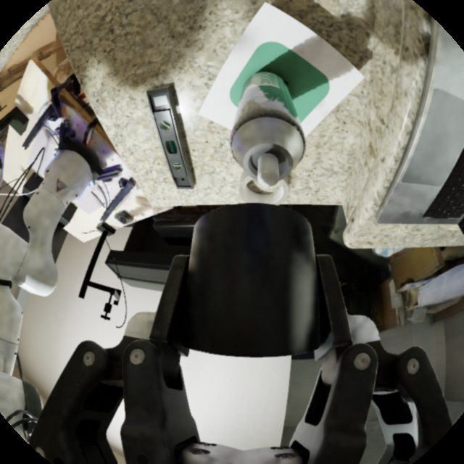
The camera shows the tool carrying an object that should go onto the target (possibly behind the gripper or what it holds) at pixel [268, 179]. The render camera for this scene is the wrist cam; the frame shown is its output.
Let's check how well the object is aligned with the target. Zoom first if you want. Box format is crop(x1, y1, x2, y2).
crop(160, 100, 400, 340)
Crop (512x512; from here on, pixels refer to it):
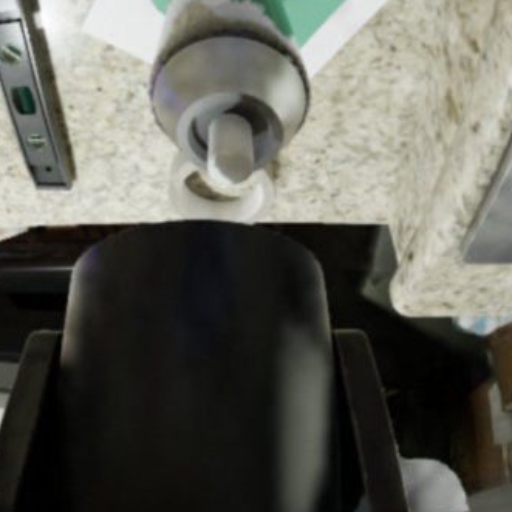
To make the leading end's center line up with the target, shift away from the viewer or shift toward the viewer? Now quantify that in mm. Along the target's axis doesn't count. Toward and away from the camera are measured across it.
0.4 mm toward
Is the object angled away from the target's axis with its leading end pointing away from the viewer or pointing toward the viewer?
Toward
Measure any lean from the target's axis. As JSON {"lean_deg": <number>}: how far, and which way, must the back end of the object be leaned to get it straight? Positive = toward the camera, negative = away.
{"lean_deg": 6}
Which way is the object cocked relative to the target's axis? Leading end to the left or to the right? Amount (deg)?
4° left
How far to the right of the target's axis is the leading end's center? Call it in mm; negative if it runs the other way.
-6.7
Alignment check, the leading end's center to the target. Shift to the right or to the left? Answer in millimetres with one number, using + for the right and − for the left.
+6.7
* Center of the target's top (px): [230, 170]
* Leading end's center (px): [197, 291]
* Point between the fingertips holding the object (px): [196, 350]
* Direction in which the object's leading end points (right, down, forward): [0.04, -0.89, 0.46]
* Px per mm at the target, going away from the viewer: 2.9
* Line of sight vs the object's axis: 64°
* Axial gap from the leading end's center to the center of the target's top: 36.5 mm
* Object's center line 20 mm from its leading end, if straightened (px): [190, 383]
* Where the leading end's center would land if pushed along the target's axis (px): [204, 170]
